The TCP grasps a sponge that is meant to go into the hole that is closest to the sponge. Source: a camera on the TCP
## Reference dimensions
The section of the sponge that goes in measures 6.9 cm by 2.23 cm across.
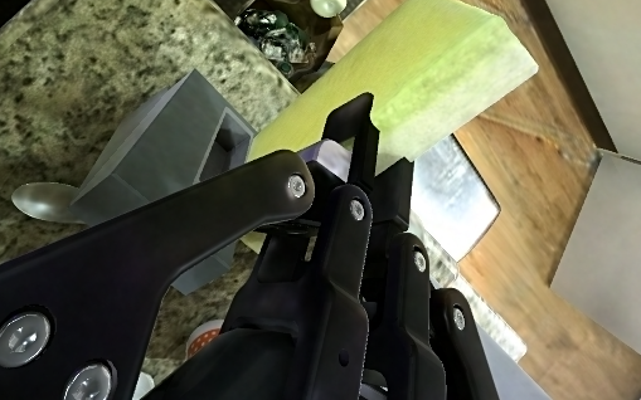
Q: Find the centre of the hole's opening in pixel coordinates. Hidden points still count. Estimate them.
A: (229,154)

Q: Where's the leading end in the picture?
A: (257,191)

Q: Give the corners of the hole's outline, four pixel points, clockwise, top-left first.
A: (226,111), (250,136), (232,212), (197,180)

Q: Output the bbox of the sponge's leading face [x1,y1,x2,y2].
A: [225, 140, 279, 264]

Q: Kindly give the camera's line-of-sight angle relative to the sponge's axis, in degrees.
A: 57

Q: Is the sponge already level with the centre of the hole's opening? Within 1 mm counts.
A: no

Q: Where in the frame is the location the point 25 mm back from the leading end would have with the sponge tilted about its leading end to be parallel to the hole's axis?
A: (298,165)

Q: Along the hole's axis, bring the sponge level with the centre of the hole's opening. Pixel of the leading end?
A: (228,210)

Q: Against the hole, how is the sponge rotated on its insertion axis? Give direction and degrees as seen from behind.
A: Clockwise 2°

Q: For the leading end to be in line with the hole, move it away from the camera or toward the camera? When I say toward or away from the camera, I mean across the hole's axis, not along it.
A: away

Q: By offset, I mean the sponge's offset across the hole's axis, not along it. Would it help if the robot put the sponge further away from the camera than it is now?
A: Yes

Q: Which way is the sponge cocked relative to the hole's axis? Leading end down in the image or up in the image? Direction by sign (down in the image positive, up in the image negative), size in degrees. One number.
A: 6

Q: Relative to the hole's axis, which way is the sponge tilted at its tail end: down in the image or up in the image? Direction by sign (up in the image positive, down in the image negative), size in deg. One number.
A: 6

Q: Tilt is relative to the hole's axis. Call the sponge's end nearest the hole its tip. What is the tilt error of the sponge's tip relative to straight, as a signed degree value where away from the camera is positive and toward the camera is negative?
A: +3°
